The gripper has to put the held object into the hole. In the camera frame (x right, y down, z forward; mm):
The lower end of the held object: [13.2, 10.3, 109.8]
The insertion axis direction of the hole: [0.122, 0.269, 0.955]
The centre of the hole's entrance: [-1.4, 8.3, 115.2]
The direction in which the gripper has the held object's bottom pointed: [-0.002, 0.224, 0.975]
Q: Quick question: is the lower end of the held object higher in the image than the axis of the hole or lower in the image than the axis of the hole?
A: Lower
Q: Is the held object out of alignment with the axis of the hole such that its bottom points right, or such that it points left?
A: Left
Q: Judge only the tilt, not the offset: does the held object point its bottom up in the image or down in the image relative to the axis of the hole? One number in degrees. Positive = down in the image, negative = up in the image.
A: -3
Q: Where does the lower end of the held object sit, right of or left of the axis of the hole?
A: Right
